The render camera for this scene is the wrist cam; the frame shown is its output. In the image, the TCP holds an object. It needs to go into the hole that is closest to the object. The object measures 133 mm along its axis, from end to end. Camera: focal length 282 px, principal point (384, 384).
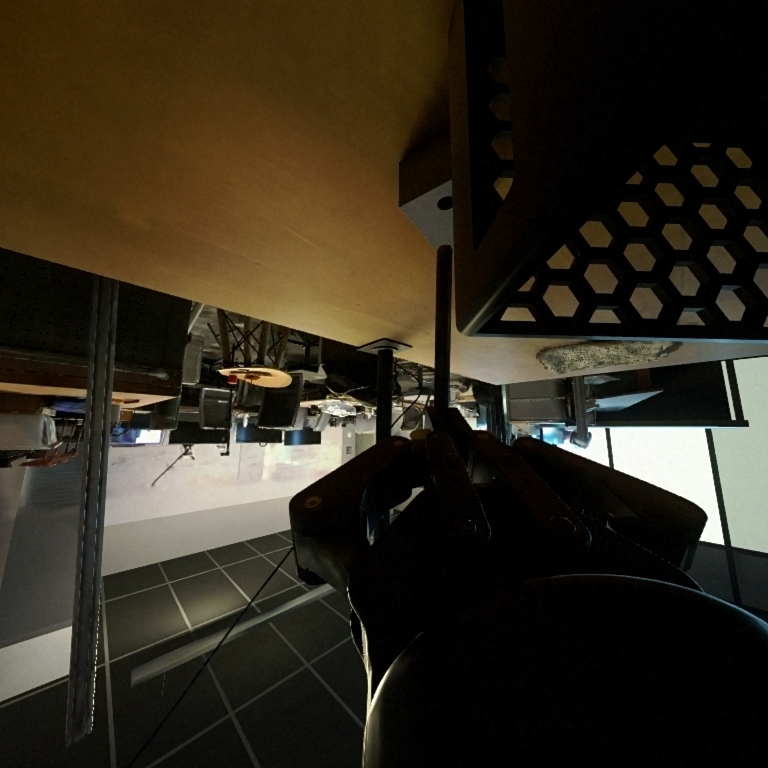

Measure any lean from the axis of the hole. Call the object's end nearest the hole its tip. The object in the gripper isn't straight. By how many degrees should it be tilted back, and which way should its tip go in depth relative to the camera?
11°, tip away from the camera
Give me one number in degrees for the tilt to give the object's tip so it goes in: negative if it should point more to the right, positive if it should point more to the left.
+2°
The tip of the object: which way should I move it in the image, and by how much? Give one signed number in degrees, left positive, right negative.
2°
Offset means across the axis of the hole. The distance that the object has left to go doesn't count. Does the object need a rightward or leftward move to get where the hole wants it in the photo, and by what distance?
Rightward, 1.5 mm
